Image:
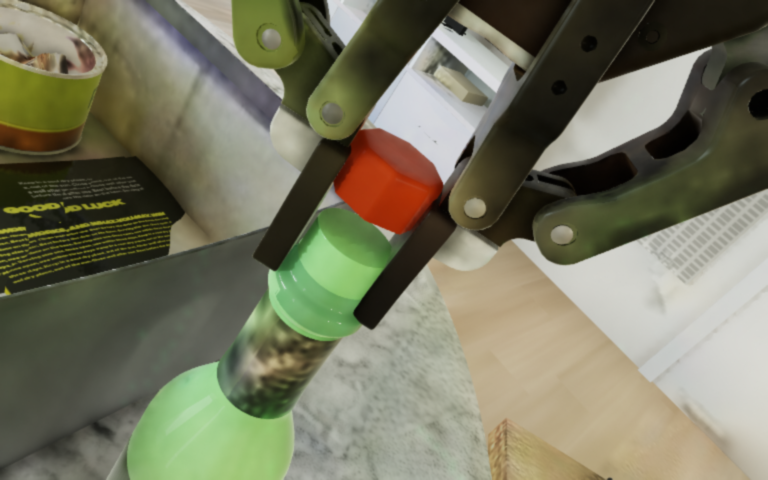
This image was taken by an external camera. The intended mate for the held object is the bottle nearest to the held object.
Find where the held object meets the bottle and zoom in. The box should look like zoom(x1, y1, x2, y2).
zoom(270, 130, 460, 320)
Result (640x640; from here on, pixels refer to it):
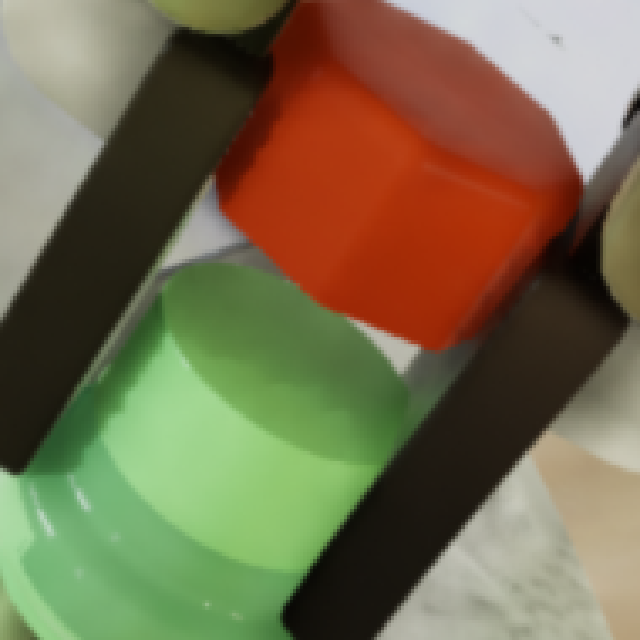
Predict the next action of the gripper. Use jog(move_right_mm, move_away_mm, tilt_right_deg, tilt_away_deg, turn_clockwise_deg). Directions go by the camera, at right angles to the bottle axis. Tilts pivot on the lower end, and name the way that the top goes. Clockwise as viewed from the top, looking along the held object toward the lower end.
jog(1.6, -1.8, 0, 0, 0)
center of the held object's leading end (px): [350, 235]
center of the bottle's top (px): [293, 358]
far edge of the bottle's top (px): [331, 302]
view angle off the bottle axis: 61°
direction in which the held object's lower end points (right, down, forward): [-0.52, 0.72, 0.46]
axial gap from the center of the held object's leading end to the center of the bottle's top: 10.1 mm
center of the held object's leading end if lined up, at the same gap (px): [363, 257]
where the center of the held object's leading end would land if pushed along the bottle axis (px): [282, 336]
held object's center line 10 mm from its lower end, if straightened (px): [423, 127]
